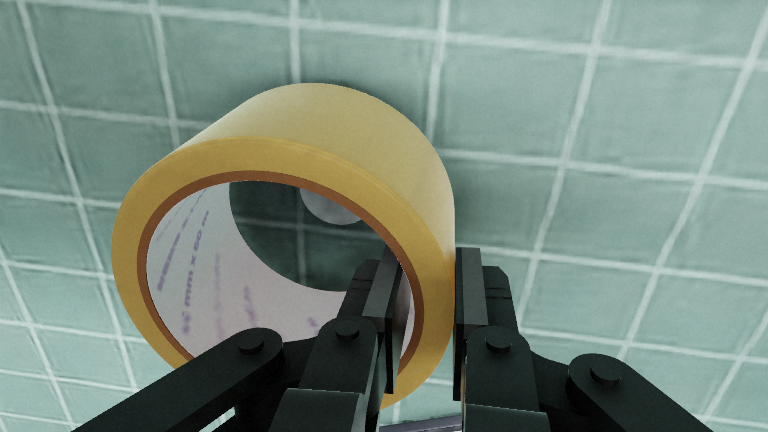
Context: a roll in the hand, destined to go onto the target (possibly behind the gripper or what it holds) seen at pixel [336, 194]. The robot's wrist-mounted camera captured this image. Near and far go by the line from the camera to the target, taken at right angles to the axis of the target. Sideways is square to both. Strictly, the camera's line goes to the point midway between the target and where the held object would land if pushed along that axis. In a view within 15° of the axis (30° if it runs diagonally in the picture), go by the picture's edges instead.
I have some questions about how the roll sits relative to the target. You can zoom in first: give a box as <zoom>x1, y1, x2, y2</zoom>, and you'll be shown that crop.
<zoom>100, 2, 530, 432</zoom>
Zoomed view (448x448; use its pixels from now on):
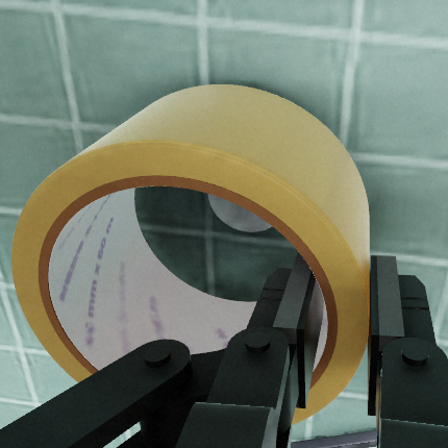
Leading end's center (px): (234, 218)
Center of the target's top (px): (245, 200)
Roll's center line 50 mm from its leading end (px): (190, 306)
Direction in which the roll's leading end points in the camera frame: [0.13, -0.48, 0.87]
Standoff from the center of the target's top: 2 mm
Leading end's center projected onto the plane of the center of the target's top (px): (236, 214)

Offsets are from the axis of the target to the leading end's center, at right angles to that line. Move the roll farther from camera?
No

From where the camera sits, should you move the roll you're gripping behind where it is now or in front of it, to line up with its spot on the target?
In front
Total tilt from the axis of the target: 1°
